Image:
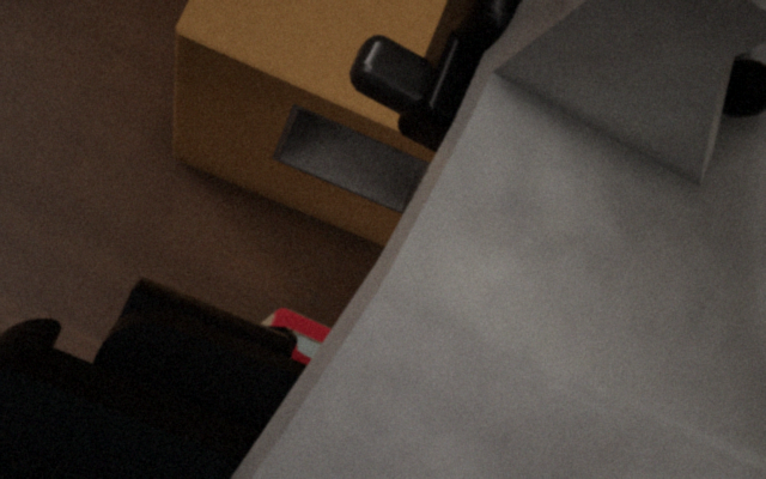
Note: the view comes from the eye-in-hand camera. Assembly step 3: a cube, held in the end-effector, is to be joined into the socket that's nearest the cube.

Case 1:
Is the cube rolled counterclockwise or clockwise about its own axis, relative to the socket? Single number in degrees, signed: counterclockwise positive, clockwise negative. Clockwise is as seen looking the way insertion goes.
-5

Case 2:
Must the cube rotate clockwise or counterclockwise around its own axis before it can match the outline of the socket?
counterclockwise

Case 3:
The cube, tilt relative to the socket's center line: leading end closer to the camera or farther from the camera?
farther

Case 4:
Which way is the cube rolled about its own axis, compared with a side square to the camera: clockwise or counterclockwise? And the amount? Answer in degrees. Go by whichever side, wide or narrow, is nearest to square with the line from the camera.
clockwise, 13°

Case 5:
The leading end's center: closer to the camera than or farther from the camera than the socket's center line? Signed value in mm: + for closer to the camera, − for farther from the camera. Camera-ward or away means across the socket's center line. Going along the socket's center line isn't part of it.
-19

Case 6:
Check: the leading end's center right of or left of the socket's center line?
right

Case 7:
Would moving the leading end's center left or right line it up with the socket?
left

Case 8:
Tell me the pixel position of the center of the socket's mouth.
[355, 165]

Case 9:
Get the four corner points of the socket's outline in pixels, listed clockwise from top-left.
[299, 108], [444, 172], [401, 211], [278, 159]

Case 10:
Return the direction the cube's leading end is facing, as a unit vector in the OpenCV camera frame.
[0.31, -0.86, 0.42]

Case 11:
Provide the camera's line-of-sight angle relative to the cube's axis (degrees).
74°

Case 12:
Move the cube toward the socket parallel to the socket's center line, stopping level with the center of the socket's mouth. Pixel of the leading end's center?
[373, 202]

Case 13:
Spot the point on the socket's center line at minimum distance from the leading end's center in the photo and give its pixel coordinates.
[295, 321]
